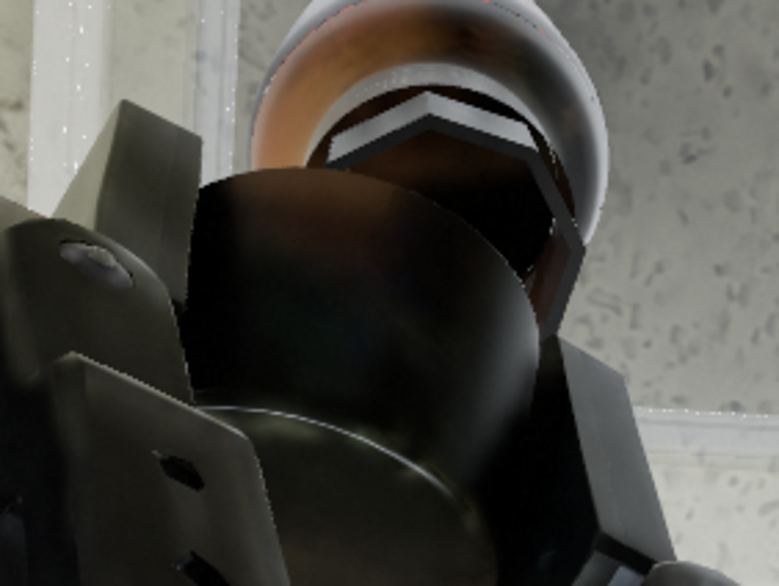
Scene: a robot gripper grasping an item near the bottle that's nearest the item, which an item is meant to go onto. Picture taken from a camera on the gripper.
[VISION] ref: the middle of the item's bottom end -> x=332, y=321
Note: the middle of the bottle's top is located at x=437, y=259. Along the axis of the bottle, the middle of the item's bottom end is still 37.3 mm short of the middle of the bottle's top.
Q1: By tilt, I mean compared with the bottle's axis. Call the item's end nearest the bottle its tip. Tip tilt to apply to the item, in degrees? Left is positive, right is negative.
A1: +10°
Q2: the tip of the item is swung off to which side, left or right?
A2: right
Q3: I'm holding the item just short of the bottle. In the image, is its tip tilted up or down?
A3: Up
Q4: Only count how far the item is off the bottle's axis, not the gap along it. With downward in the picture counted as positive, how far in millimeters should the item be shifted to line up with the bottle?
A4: +1.3 mm
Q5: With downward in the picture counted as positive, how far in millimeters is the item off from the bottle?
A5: -1.3 mm
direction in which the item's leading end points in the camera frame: [0.23, -0.64, 0.73]
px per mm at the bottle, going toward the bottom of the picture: 10.2
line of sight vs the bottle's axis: 10°
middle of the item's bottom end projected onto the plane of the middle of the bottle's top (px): x=343, y=245
